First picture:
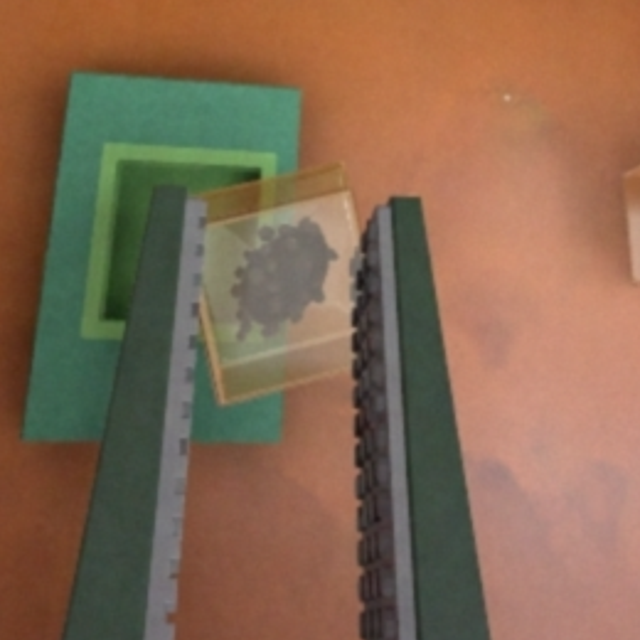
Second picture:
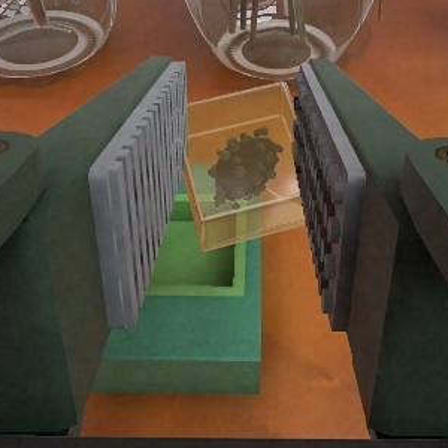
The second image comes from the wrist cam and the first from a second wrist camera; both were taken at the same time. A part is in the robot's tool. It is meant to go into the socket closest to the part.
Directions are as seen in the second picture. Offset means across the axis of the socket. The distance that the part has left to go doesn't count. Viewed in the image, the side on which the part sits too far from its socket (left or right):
Right
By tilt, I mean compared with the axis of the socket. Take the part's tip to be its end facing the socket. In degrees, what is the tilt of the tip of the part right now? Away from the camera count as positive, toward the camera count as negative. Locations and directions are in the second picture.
+20.0°
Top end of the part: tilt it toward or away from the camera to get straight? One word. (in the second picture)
away
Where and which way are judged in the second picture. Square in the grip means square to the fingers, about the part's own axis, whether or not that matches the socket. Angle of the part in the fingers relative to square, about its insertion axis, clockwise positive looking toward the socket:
-16.4°
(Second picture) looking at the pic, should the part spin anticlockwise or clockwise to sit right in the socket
clockwise
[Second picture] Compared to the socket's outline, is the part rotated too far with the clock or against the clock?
against
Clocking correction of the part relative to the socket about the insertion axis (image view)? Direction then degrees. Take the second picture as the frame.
CW 16.8 deg
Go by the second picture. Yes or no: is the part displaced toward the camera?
Yes
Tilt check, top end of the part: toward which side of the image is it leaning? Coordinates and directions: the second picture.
Left
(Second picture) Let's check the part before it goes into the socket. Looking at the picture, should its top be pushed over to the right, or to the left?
Right
